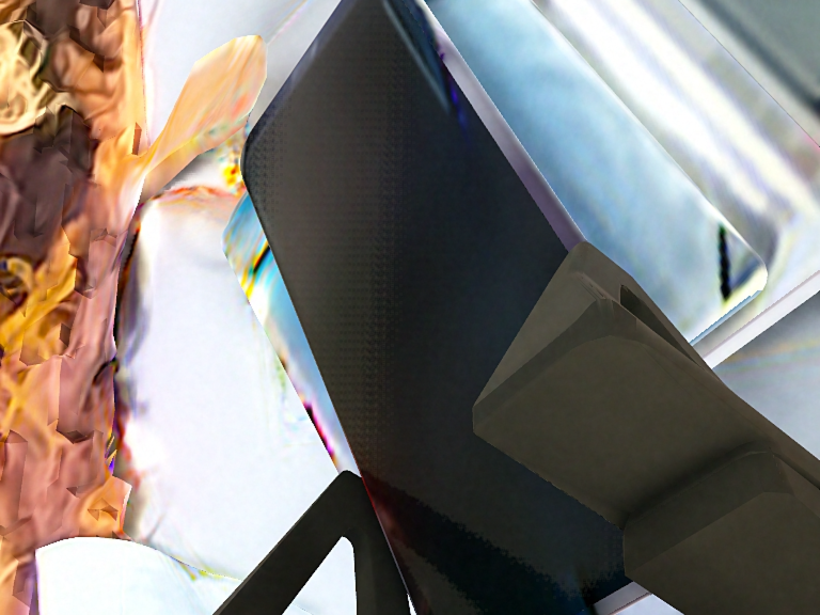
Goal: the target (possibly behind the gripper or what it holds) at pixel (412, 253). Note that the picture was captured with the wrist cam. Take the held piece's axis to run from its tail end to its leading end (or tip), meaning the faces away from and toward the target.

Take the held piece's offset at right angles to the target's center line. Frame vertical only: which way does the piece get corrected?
Toward the top
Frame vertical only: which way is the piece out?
Toward the bottom
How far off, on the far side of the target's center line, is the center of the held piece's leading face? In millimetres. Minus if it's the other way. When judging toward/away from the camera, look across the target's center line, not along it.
-26.2
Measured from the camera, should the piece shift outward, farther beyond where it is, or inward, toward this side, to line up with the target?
Outward
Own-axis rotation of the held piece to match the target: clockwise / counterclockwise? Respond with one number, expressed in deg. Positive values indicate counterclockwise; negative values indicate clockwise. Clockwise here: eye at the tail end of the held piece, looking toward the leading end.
1
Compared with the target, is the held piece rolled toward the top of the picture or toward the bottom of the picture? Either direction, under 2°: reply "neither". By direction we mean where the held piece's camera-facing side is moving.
neither
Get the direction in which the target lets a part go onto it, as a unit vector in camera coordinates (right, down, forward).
[0.65, -0.03, 0.76]
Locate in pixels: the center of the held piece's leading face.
(428, 282)
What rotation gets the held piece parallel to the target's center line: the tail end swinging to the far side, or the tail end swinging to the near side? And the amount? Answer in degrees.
near side, 4°
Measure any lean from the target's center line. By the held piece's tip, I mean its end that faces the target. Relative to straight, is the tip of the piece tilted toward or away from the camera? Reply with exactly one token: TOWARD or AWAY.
TOWARD
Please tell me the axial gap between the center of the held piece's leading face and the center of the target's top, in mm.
23.9 mm
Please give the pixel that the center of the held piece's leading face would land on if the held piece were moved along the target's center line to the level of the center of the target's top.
(483, 282)
